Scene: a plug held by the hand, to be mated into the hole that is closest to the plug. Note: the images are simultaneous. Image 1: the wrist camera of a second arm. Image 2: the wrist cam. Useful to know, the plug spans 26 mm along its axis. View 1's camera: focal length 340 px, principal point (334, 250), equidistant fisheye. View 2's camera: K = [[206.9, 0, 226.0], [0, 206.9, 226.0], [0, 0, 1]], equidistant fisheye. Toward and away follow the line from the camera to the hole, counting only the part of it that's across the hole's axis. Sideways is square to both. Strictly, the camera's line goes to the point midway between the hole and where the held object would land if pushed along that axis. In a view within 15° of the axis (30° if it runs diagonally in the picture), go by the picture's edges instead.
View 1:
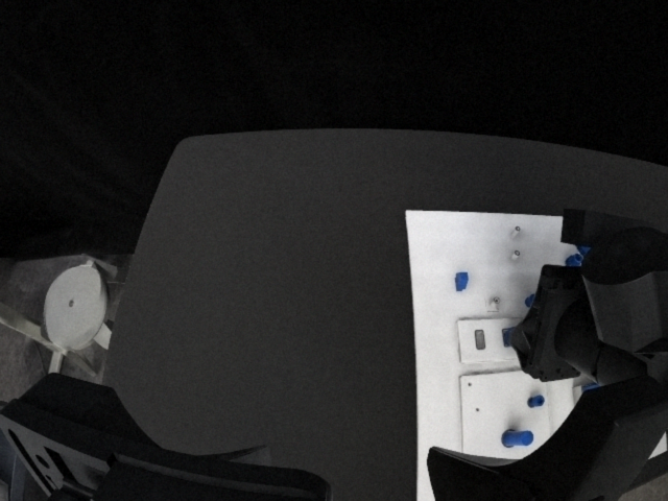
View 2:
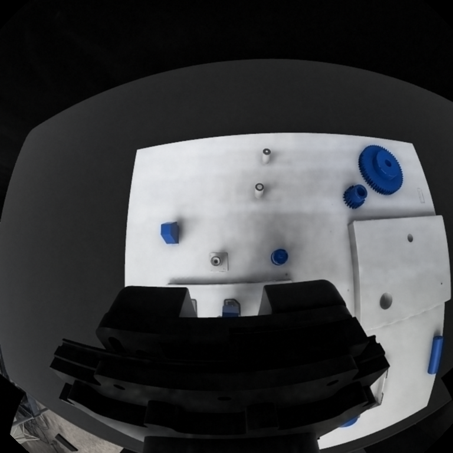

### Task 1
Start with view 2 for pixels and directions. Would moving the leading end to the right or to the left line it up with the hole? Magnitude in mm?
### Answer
2.1 mm right
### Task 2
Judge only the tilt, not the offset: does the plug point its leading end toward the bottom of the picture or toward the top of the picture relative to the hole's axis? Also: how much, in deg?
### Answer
Unclear from this view: probably between 20° up and 9° down. I'd look again from closer, or from another side.
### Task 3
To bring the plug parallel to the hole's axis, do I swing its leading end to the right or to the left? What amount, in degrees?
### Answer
Can't tell exactly from this view: probably between 13° left and 15° right. A closer look or another angle would help.
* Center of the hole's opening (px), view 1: (508, 337)
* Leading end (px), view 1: (507, 338)
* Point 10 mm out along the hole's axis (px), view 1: (511, 335)
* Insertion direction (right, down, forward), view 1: [0.04, 0.49, 0.87]
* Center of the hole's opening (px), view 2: (231, 311)
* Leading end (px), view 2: (229, 313)
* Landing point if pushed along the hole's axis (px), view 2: (229, 313)
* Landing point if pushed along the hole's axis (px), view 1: (506, 339)
